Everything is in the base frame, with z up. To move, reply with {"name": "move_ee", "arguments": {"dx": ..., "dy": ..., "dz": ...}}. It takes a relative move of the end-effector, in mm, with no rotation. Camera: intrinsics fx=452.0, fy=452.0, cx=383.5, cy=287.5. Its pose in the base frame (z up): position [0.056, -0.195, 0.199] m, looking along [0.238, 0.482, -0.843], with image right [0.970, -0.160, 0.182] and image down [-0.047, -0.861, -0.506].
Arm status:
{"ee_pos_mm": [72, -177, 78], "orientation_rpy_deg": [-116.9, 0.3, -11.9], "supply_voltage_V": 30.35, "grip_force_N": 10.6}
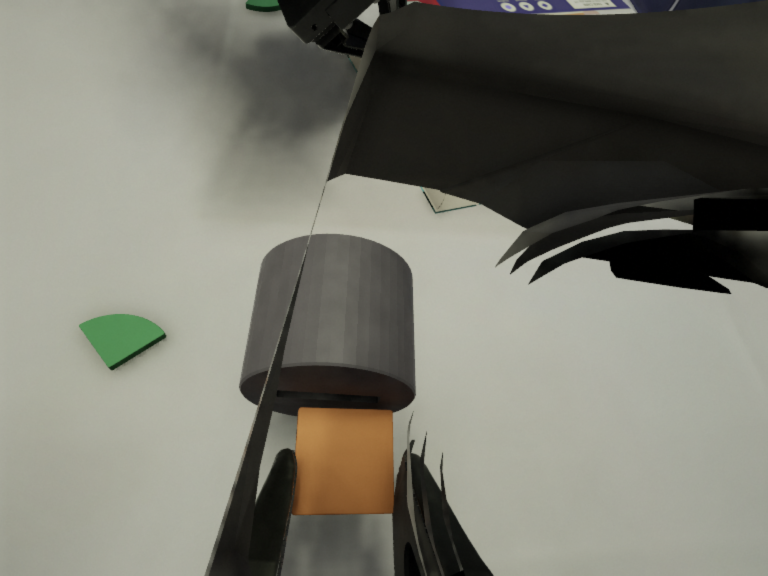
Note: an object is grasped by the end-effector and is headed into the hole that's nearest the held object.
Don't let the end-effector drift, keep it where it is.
{"name": "move_ee", "arguments": {"dx": 0, "dy": 0, "dz": 0}}
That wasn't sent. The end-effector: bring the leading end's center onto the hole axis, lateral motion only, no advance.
{"name": "move_ee", "arguments": {"dx": -5, "dy": 1, "dz": 5}}
